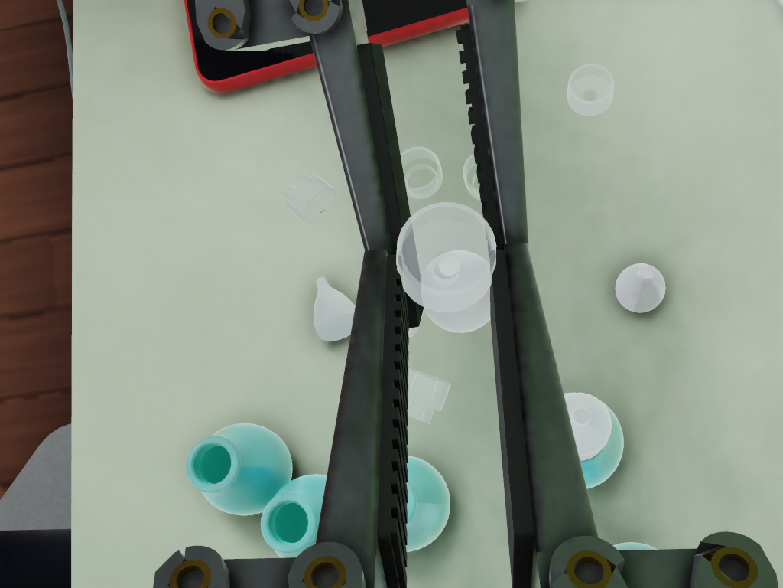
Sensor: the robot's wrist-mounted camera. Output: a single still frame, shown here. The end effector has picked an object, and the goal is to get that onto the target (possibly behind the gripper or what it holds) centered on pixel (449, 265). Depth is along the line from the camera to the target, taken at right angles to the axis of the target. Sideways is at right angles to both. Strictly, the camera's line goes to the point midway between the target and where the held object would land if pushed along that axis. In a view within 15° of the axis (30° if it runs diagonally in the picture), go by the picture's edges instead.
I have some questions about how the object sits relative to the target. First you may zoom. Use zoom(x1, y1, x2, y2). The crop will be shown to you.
zoom(380, 220, 500, 340)
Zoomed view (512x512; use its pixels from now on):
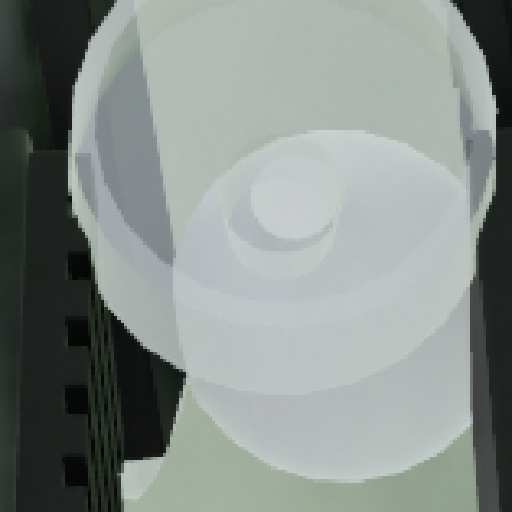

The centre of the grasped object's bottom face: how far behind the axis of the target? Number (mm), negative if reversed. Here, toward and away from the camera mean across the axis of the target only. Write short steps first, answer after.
Bottom at (280, 229), target at (295, 196)
Gap along the axis ≈ 8.2 mm
Pushed straight on, it lands at (299, 271)
Its miss has a component of 70.5 px toward the viewer
Scale that way ≈ 18.53 px/mm
Offset = 70.5 / 18.53 = 3.8 mm
So: -3.8

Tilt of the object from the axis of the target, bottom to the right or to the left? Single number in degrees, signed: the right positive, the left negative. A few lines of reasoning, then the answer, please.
Bottom at (280, 229)
10 mm back along its center line: (282, 168)
If it were straight, that would be at (255, 172)
The difference has a component of 25.9 px to the right
At about 21.43 px/mm, that's 25.9 / 21.43 = 1.2 mm
Its rear end leans asin(1.2 / 10) = 7° that way, so its bottom points to the left
So: -7

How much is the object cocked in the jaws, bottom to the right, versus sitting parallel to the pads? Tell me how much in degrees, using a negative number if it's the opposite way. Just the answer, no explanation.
-2

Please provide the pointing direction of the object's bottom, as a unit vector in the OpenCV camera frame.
[0.05, 0.26, 0.96]
